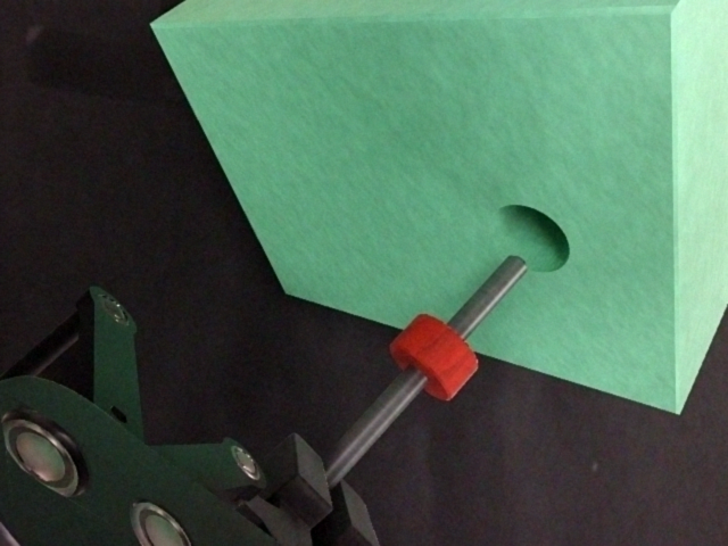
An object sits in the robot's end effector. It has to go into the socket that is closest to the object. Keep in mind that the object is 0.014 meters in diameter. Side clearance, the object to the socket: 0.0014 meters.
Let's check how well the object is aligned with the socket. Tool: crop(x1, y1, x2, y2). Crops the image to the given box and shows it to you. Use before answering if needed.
crop(280, 130, 610, 460)
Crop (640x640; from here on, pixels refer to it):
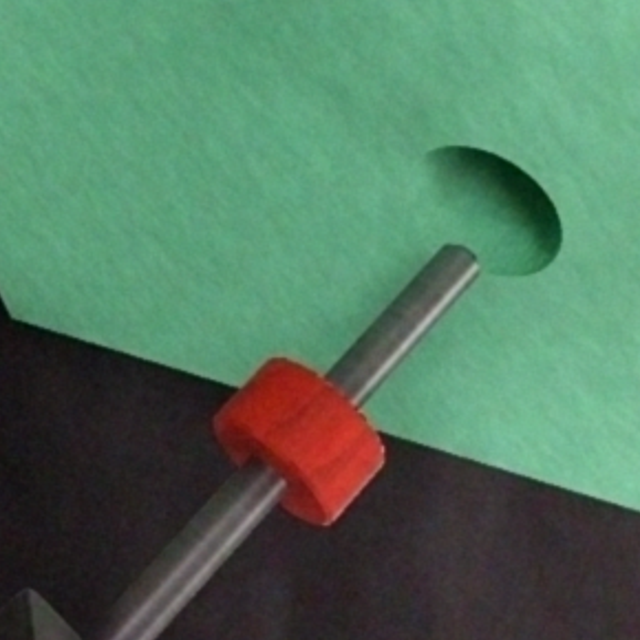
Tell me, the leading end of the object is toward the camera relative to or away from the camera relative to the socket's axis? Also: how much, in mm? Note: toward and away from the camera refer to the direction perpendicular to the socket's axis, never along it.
2.5 mm toward
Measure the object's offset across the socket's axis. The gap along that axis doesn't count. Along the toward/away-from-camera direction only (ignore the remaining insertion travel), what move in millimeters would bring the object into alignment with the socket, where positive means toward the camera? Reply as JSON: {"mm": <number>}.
{"mm": -2.5}
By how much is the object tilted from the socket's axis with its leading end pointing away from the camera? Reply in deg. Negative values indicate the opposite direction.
-13
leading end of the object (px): [466, 254]
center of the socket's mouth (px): [481, 213]
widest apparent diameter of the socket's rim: 170 px
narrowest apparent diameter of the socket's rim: 112 px
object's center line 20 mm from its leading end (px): [333, 402]
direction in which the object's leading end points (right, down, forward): [0.68, -0.68, 0.29]
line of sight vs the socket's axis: 49°
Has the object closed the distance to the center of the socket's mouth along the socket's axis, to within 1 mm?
no
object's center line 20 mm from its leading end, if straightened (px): [365, 400]
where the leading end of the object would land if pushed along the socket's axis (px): [500, 205]
